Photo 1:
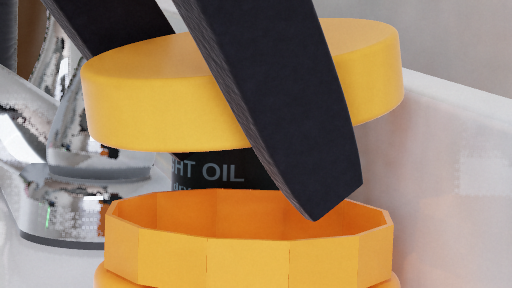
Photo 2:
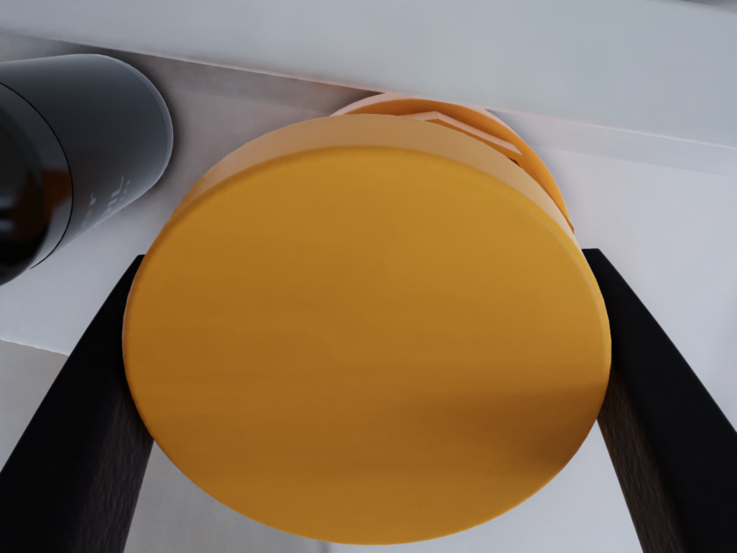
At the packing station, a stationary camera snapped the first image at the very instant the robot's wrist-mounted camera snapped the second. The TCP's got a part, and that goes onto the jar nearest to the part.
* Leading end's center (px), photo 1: (246, 114)
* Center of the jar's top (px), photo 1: (249, 212)
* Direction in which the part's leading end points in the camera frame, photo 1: [0.12, 0.97, 0.22]
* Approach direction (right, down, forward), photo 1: [-0.04, 0.99, 0.14]
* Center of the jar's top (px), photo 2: (410, 287)
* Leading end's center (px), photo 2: (367, 323)
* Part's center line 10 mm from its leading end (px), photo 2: (365, 358)
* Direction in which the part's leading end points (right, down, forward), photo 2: [0.03, -0.49, 0.87]
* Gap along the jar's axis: 21.8 mm
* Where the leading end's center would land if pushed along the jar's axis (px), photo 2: (373, 280)
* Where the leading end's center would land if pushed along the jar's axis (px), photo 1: (243, 206)
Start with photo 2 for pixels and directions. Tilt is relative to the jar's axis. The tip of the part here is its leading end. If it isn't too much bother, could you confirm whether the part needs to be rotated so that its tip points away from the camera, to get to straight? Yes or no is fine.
Yes
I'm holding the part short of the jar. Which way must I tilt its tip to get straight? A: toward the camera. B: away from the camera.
B
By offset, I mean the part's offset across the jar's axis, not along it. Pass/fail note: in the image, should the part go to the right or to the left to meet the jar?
To the right
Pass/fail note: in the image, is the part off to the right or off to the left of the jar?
Off to the left
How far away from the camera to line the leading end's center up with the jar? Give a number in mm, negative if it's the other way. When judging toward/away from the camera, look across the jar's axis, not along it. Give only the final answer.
+1.1
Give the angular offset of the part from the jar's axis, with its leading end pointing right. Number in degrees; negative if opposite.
-1
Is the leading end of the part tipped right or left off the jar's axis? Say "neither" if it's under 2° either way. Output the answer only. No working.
neither
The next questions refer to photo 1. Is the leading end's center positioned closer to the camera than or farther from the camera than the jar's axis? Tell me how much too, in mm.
7.5 mm farther
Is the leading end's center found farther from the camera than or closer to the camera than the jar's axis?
Farther
